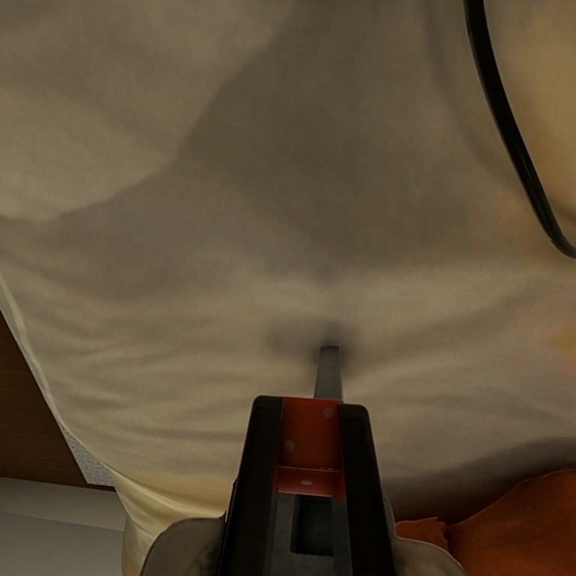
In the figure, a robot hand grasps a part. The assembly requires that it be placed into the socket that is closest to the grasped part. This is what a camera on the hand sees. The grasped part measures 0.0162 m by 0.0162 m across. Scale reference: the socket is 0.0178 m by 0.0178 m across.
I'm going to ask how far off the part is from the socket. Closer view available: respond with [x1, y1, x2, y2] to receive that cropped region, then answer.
[260, 376, 460, 576]
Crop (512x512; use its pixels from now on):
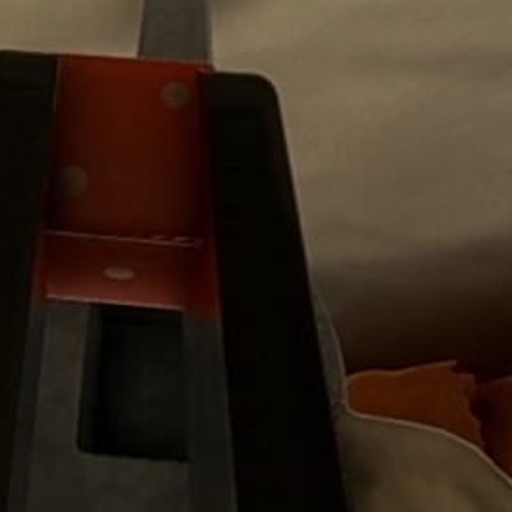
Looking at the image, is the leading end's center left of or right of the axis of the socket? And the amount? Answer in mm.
0.6 mm right
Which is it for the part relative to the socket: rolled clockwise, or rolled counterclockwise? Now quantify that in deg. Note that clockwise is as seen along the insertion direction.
2° counterclockwise
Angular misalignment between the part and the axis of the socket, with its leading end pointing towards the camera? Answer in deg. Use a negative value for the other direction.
-9
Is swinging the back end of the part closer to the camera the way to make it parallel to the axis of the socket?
no
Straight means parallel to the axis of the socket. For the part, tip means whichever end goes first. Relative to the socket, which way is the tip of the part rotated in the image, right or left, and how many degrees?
Left, 8 degrees
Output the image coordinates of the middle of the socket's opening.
(157, 369)
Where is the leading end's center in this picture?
(120, 217)
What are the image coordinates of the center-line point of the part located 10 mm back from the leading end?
(123, 169)
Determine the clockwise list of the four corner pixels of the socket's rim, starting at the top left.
(90, 287), (233, 293), (236, 466), (73, 453)
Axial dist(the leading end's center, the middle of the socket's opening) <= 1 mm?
no
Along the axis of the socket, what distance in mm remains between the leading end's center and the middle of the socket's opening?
33.0 mm
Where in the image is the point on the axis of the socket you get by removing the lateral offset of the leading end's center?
(114, 219)
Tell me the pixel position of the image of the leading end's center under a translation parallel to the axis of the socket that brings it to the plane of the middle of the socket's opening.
(162, 368)
